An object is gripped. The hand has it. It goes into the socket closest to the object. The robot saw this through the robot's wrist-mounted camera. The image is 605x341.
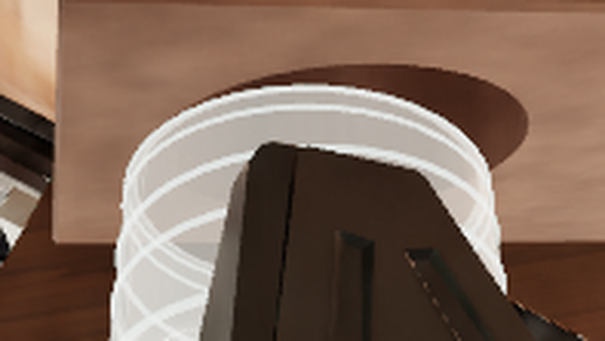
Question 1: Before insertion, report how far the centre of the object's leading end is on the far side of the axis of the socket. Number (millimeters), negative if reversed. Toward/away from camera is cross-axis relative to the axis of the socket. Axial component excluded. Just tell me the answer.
0
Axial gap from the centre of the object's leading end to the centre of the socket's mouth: 4 mm
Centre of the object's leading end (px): (306, 195)
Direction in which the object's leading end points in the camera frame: [0.03, -0.70, 0.71]
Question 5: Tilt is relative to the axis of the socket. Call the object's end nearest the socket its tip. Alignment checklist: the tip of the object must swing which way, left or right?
left
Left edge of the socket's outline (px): (156, 160)
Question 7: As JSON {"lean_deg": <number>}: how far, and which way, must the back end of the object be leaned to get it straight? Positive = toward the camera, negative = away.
{"lean_deg": -13}
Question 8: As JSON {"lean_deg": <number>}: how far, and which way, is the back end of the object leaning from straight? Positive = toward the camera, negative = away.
{"lean_deg": 13}
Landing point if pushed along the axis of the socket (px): (303, 147)
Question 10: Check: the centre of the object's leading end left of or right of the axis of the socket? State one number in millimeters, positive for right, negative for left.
-3
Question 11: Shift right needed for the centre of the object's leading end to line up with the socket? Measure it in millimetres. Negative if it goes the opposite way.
+3
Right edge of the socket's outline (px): (528, 131)
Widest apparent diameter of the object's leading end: 366 px
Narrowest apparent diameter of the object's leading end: 203 px
